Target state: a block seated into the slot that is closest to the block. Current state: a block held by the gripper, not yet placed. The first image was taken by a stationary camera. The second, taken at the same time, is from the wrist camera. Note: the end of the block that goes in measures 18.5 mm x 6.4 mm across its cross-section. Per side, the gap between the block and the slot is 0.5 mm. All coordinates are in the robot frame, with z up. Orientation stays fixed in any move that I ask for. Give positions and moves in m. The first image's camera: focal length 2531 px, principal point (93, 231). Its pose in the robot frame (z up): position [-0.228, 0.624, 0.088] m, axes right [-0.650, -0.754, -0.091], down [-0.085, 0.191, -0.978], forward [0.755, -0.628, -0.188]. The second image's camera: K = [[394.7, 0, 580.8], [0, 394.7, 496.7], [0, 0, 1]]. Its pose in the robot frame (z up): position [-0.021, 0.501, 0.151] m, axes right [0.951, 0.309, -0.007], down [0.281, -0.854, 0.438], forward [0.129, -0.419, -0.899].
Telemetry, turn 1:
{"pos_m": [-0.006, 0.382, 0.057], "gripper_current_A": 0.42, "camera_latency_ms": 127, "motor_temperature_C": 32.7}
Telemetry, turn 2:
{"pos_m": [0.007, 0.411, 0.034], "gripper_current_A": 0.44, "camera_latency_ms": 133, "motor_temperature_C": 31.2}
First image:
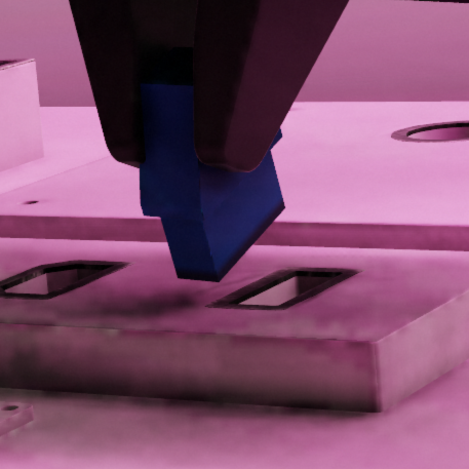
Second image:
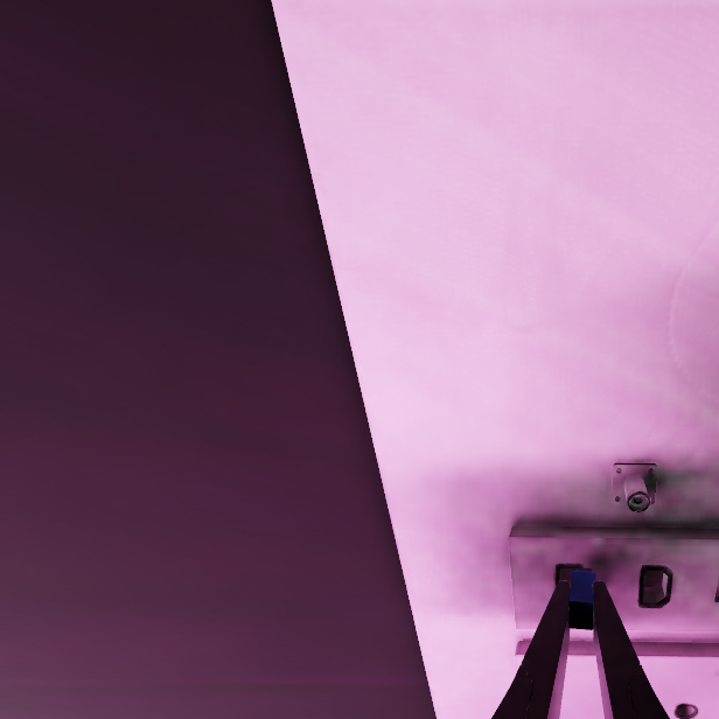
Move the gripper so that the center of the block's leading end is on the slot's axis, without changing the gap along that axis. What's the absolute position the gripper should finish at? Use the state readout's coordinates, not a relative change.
[0.003, 0.406, 0.034]
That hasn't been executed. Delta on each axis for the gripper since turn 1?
[0.013, 0.029, -0.023]
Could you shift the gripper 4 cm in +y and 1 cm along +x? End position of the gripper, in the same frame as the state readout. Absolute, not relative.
[0.017, 0.451, 0.034]
